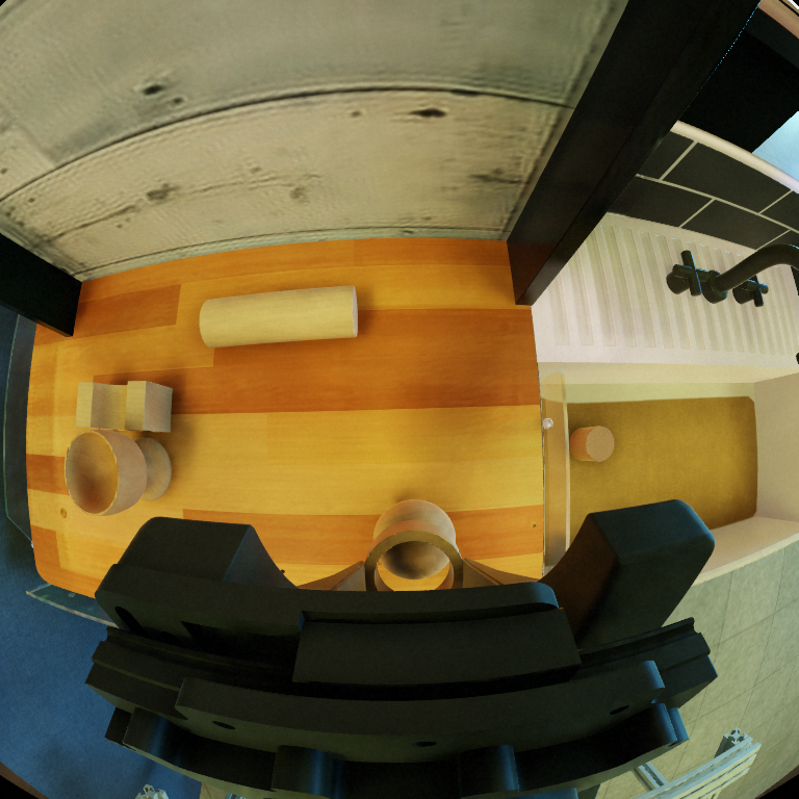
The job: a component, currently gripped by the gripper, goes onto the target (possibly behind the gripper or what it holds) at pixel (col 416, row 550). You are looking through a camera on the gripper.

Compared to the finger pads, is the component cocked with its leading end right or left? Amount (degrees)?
0 degrees

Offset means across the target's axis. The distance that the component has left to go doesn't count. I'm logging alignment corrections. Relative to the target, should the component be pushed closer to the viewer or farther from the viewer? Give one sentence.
It should be pushed closer to the viewer.

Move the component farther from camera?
No

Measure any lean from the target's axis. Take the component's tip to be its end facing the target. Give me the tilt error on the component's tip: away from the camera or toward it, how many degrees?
Toward the camera, 4°

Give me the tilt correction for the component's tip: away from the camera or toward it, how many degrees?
Away from the camera, 4°

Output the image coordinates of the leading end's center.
(413, 563)

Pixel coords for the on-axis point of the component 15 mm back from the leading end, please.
(414, 577)

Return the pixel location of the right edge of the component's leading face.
(459, 555)

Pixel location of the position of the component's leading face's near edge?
(405, 520)

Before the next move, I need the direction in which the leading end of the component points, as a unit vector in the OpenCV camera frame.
[0.02, 0.04, 1.00]

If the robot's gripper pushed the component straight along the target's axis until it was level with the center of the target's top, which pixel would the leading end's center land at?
(413, 561)
